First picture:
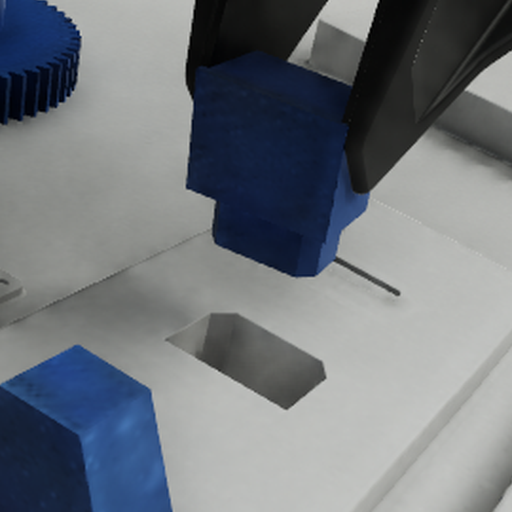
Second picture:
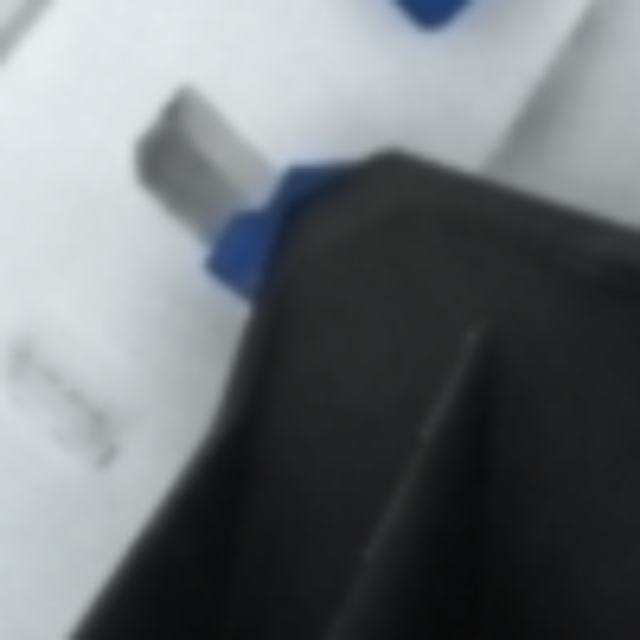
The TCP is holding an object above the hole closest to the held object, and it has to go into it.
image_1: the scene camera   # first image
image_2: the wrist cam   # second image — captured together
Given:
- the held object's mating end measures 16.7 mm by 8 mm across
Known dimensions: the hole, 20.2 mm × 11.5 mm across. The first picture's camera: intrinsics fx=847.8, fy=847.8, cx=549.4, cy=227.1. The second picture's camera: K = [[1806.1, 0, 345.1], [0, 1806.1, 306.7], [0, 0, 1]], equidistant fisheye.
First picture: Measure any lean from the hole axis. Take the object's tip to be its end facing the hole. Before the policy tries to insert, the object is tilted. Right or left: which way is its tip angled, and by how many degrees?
Right, 4 degrees

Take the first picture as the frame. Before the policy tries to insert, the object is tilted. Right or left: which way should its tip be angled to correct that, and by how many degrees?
Left, 4 degrees

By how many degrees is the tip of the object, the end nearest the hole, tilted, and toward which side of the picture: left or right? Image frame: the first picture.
4° to the right

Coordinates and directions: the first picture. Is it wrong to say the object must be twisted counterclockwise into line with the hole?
Yes

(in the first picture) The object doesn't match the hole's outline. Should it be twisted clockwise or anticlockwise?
clockwise

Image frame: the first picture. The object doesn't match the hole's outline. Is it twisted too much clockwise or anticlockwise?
anticlockwise

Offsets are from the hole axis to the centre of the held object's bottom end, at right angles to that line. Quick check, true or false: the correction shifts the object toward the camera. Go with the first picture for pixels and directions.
True

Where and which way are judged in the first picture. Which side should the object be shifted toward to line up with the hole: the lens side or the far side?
the lens side
